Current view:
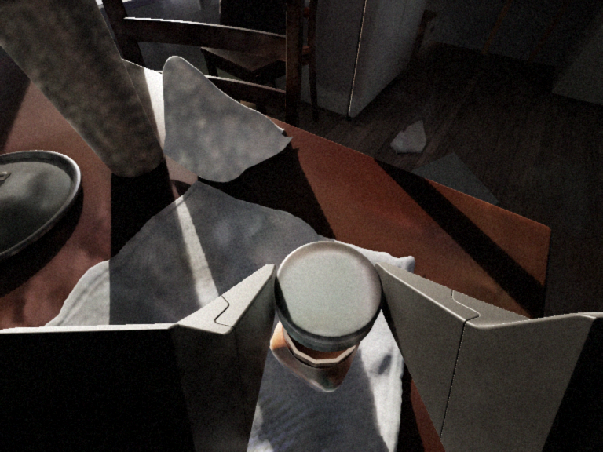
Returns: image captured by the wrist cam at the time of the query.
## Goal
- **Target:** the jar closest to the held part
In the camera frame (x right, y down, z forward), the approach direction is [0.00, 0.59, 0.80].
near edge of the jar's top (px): (312, 362)
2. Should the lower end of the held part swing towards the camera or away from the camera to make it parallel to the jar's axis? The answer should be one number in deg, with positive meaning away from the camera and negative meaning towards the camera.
+4
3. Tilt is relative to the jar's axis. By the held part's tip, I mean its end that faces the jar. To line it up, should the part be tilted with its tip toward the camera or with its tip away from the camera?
Tilt it 4° with its tip away from the camera.
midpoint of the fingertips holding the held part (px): (320, 275)
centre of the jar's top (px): (321, 319)
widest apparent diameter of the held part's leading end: 103 px
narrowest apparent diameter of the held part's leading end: 94 px
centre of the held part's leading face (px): (325, 298)
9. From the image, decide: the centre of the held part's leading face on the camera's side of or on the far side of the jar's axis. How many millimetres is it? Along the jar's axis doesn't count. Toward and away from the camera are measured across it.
4.6 mm to the far side
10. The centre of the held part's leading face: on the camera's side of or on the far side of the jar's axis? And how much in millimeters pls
4.6 mm to the far side
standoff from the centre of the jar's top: 14.8 mm
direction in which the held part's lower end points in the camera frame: [-0.01, 0.65, 0.76]
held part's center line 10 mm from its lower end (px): (327, 286)
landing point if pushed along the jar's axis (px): (323, 309)
